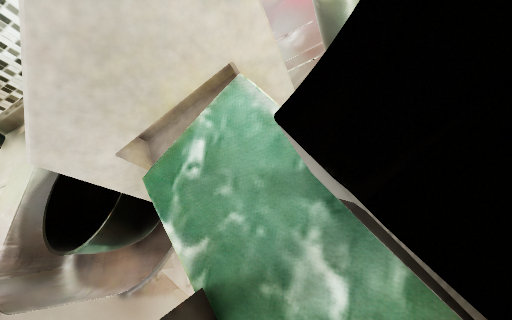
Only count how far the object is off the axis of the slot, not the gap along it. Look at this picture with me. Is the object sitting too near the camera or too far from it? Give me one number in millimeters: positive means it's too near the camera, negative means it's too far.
-5 mm
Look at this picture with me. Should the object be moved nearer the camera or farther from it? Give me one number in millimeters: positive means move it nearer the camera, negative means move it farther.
+5 mm
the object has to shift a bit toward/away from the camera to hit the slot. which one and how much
toward, 5 mm
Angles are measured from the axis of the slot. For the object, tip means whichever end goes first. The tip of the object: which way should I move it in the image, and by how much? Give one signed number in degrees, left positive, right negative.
-9°
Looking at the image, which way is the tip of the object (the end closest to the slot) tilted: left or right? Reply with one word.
left
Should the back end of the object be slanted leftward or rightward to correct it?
It should be slanted leftward.
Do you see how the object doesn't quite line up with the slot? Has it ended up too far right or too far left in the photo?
It's ended up too far right.
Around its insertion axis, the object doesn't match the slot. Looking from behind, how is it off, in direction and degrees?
Counter-clockwise by 5°
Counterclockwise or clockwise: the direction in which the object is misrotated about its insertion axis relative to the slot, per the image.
counterclockwise
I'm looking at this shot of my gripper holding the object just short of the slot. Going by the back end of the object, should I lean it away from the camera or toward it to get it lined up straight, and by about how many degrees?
Toward the camera, 5°
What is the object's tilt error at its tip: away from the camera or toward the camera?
The tip is off by 5° toward the camera.
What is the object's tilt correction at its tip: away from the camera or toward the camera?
The tip needs 5° away from the camera.
